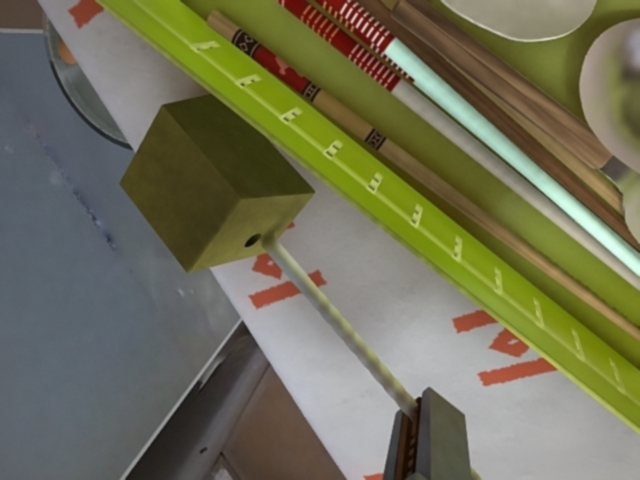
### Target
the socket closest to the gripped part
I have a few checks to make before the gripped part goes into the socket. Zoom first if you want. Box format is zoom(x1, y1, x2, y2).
zoom(210, 200, 310, 300)
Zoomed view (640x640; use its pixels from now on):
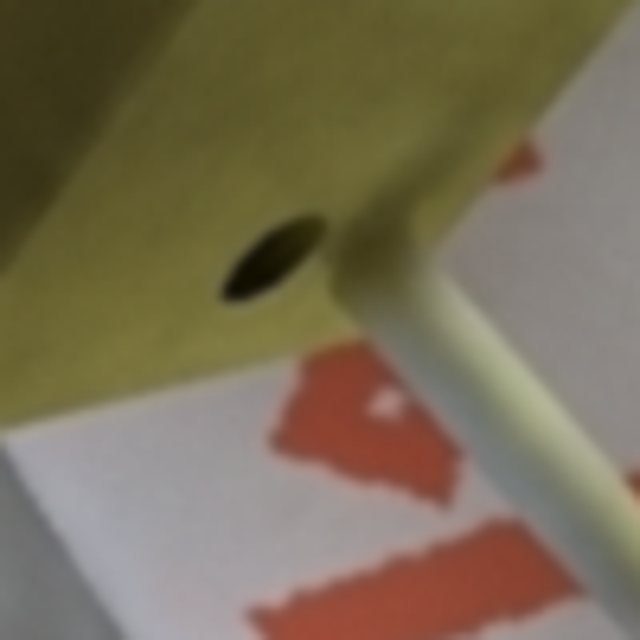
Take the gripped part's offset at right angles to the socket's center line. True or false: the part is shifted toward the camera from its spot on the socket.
False
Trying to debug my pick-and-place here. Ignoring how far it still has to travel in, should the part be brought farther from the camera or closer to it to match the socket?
Closer
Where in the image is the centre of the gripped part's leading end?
[361, 253]
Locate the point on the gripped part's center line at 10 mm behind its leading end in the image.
[467, 377]
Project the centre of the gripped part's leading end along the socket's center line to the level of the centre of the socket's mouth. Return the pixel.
[347, 237]
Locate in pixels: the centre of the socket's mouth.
[273, 259]
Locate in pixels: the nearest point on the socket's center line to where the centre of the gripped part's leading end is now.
[288, 276]
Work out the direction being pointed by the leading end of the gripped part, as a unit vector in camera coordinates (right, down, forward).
[-0.64, -0.72, 0.25]
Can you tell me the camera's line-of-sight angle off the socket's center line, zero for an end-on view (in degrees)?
70
